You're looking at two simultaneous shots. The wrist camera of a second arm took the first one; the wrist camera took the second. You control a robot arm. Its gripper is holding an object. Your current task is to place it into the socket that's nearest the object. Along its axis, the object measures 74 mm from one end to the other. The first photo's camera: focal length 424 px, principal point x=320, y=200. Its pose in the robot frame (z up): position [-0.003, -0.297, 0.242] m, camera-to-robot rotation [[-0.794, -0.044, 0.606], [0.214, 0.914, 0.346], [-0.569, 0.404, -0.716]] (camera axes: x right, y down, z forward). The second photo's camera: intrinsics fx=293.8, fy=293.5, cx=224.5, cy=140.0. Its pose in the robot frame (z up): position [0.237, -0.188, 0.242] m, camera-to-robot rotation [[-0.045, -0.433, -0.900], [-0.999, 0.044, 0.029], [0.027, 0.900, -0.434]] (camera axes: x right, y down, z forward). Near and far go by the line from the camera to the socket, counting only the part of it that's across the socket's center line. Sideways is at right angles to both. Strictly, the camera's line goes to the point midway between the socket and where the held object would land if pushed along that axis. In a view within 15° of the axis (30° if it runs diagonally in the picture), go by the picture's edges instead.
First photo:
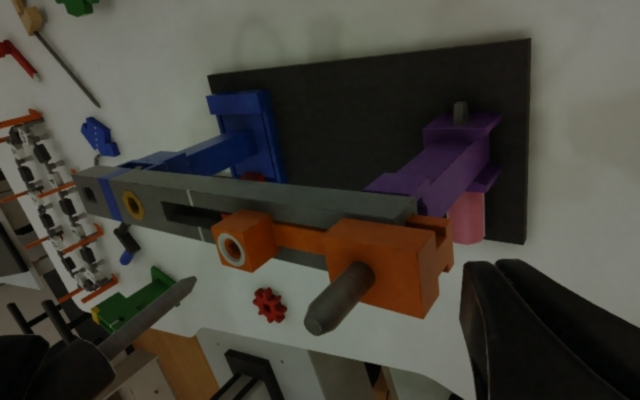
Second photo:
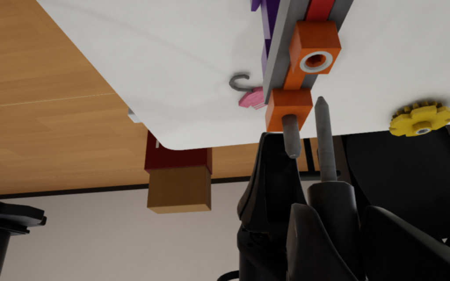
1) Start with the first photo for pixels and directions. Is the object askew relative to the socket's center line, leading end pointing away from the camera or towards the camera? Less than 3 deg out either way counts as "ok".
ok

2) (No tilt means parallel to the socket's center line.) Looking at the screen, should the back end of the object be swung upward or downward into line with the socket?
upward

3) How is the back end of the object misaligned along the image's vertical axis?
Tilted down

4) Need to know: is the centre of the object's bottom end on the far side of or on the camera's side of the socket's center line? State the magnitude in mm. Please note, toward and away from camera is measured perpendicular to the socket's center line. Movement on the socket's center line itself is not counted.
camera's side, 0.1 mm

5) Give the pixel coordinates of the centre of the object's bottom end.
x=195, y=277

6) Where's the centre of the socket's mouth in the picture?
x=231, y=250

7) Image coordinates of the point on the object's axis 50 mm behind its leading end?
x=66, y=385

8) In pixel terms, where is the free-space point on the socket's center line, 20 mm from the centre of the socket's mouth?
x=191, y=277

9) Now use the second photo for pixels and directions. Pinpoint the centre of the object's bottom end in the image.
x=320, y=96

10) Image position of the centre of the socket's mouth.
x=315, y=62

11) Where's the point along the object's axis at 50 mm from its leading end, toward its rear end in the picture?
x=332, y=211

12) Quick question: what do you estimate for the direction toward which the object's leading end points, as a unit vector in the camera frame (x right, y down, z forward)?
[0.03, -0.93, 0.38]

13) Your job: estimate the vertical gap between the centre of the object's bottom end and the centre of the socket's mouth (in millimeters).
19.0 mm

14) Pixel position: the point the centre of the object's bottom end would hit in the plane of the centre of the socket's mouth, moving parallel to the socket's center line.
x=313, y=63

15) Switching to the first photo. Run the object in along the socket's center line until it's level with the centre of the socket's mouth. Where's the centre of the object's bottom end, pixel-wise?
x=232, y=252
